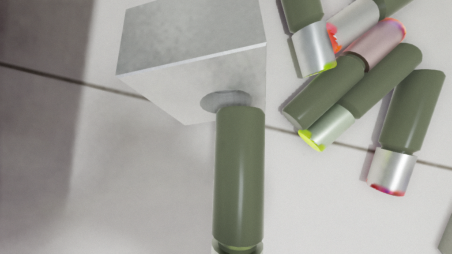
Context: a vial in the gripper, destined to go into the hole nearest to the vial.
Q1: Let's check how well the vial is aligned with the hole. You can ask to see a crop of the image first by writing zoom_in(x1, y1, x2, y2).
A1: zoom_in(120, 4, 370, 254)
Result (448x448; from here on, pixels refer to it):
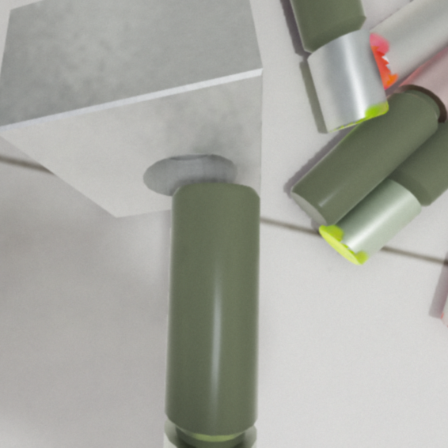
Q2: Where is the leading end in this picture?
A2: [215, 190]
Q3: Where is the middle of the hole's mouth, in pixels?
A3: [190, 178]
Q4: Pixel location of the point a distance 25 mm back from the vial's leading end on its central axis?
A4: [213, 302]
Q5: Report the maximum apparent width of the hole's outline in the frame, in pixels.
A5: 95
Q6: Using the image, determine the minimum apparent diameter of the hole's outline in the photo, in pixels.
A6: 44
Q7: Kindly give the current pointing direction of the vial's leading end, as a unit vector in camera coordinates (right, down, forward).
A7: [0.03, -1.00, 0.09]
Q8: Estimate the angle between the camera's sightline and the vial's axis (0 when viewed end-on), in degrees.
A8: 79
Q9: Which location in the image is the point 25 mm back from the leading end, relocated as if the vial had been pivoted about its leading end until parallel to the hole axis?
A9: [228, 304]
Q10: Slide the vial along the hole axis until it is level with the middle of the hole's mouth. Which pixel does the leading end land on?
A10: [214, 177]
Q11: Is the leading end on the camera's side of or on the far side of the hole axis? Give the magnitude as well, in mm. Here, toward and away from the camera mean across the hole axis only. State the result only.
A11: 0.6 mm to the far side
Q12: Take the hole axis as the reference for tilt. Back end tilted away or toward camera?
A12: away
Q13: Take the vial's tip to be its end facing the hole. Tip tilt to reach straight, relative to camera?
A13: 13° away from the camera.
